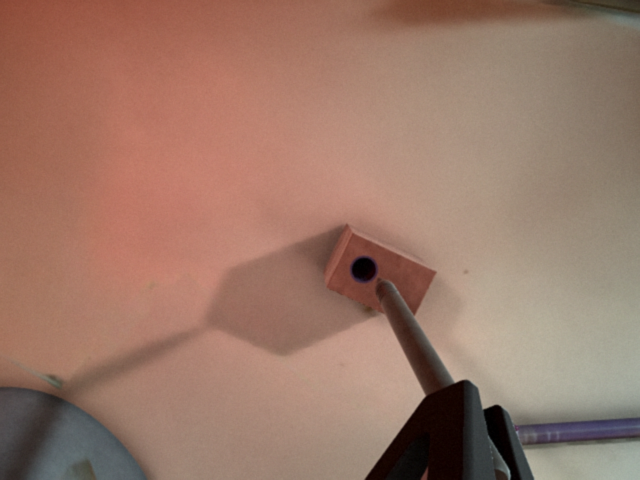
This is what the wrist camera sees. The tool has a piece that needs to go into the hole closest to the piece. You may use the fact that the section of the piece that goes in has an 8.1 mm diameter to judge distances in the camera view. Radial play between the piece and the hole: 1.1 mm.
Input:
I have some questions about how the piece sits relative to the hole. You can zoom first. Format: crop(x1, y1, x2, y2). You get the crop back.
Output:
crop(330, 230, 430, 330)
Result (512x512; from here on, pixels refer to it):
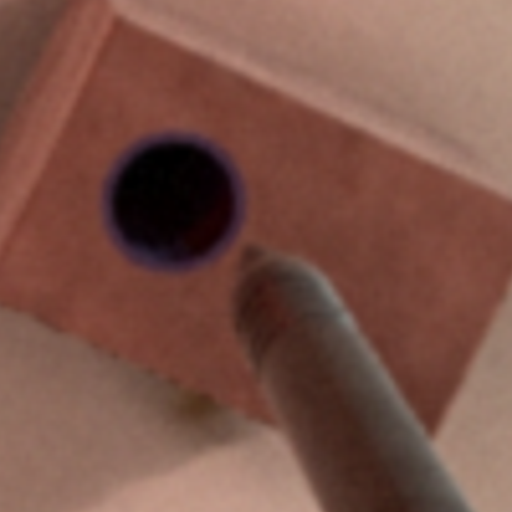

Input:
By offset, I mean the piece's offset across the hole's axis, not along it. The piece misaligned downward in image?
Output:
Yes

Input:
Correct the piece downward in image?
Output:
No

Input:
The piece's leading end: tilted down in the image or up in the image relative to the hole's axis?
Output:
Up

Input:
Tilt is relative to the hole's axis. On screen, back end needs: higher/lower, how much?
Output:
Higher, 4°

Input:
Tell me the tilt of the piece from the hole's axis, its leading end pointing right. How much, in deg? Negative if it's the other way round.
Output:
-1

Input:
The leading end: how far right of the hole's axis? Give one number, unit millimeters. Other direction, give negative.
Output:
5.1

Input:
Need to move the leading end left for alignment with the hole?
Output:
Yes

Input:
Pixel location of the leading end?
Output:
(247, 247)

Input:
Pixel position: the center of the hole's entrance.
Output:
(173, 202)

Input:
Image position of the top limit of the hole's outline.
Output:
(174, 141)

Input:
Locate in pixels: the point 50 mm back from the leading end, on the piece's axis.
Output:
(368, 464)

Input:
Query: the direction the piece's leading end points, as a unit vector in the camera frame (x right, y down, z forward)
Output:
[-0.06, -0.22, 0.97]

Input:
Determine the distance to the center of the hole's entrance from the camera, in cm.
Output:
25.6 cm

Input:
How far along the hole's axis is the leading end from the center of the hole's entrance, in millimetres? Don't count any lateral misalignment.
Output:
Unclear when looking along the axis: probably 0 to 11 mm. A look from the side would help.

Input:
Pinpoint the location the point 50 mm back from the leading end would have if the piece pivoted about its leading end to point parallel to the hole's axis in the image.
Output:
(352, 412)

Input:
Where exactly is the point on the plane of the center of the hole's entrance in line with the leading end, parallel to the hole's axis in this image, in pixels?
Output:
(234, 227)

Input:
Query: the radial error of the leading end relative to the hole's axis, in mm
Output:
5.5 mm
